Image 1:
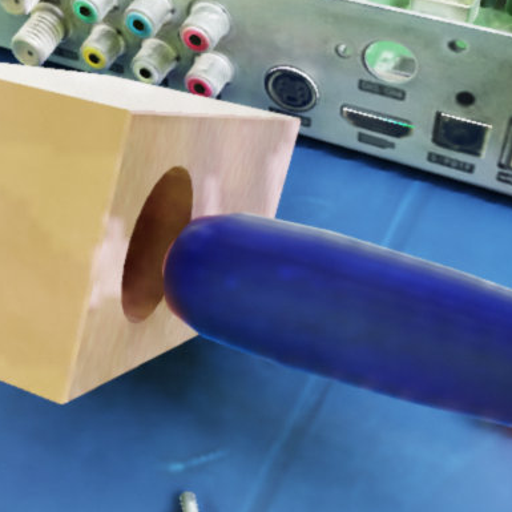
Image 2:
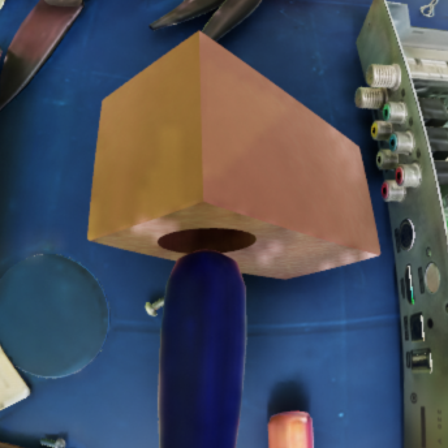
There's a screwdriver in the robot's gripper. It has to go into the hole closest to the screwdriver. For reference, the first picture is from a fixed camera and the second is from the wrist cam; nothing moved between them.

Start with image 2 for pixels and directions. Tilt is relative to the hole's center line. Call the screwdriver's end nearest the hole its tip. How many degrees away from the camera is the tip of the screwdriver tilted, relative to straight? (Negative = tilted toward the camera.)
8.2°
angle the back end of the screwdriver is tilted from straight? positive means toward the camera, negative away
+8.2°
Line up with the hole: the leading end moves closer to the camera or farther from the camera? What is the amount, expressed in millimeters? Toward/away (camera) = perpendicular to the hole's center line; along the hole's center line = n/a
closer, 3 mm
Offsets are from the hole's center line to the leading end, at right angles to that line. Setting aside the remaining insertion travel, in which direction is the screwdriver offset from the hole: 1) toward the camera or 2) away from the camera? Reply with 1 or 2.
2
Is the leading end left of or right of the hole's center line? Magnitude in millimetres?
0 mm
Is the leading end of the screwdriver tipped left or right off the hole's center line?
right
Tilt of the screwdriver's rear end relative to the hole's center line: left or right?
left
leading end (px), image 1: (175, 261)
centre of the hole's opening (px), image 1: (158, 245)
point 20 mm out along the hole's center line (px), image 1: (290, 285)
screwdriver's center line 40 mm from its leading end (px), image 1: (451, 342)
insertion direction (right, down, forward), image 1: [-0.85, -0.30, 0.43]
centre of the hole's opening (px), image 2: (206, 242)
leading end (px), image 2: (207, 254)
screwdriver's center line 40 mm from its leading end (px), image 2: (198, 417)
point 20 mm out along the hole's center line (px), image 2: (209, 324)
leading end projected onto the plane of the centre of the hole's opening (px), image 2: (207, 245)
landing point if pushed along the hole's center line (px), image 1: (160, 256)
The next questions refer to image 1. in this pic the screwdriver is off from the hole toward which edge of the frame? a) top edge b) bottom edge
b
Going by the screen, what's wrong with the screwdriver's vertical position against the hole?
It's low
